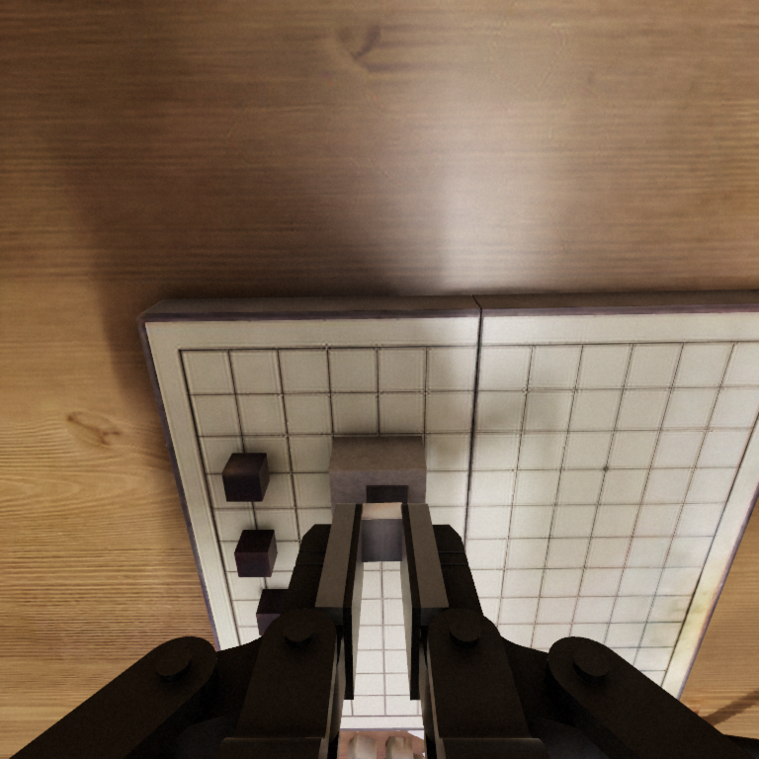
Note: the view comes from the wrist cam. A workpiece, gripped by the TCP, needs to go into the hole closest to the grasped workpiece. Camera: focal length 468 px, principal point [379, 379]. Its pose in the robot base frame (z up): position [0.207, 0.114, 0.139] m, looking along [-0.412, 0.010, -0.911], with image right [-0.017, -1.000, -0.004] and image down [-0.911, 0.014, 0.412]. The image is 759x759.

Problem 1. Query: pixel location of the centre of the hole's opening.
[387, 502]
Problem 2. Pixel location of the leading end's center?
[381, 522]
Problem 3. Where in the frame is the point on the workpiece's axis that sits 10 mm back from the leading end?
[381, 539]
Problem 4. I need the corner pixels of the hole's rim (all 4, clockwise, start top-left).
[364, 485], [409, 485], [408, 519], [366, 519]
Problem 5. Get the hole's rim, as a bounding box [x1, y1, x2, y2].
[364, 485, 409, 519]
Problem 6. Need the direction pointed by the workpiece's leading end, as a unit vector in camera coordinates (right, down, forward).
[0.01, -0.11, 0.99]
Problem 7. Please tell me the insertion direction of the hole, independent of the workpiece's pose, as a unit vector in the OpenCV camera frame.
[0.00, -0.41, 0.91]
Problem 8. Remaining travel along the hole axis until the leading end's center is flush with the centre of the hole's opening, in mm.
8 mm
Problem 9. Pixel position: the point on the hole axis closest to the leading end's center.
[387, 521]
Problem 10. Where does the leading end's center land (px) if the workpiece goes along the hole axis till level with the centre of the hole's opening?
[381, 503]
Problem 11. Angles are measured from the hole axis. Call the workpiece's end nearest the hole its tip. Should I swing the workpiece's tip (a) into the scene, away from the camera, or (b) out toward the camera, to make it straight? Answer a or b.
b
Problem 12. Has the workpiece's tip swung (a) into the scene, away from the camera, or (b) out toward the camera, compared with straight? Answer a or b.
a
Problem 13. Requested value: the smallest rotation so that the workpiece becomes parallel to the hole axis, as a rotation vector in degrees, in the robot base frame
[0, -18, 0]
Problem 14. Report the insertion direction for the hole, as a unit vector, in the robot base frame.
[0.00, 0.00, -1.00]
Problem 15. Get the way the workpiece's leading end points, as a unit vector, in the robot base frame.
[-0.31, 0.00, -0.95]
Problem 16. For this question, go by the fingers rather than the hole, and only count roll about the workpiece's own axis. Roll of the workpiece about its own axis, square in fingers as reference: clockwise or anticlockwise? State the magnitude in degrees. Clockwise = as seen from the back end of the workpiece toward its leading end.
1.9° anticlockwise
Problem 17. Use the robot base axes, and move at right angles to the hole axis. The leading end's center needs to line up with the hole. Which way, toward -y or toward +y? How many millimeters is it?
2 mm -y
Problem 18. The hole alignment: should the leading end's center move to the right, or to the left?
Right
